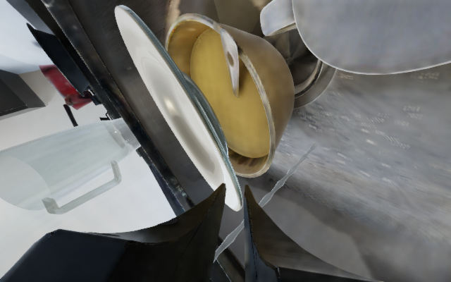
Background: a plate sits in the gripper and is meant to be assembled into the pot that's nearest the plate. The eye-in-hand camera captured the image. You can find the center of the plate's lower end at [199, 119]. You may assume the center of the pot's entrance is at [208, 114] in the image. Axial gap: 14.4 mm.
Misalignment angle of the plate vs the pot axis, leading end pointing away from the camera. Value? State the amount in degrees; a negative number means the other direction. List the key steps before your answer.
If it were straight, the plate would be seen about 68° from end-on
It's seen about 75° from end-on
Its tail end leans 75 - 68 = 7° away from the camera, so its leading end points towards the camera
Answer: -7

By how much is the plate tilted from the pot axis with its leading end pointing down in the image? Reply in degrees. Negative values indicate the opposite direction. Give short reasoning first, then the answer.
Leading end at [199, 119]
20 mm back along its center line: [185, 126]
If it were straight, that would be at [186, 126]
The difference has a component of 0.3 px down in the image
At about 0.85 px/mm, that's 0.3 / 0.85 = 0.4 mm
Its tail end leans asin(0.4 / 20) = 1° that way, so its leading end points up in the image
Answer: -1
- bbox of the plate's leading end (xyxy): [174, 69, 229, 158]
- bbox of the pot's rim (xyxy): [168, 20, 268, 174]
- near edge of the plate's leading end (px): [215, 111]
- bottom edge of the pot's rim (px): [239, 174]
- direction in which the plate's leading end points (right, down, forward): [0.79, -0.52, 0.33]
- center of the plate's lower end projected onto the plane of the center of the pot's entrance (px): [209, 114]
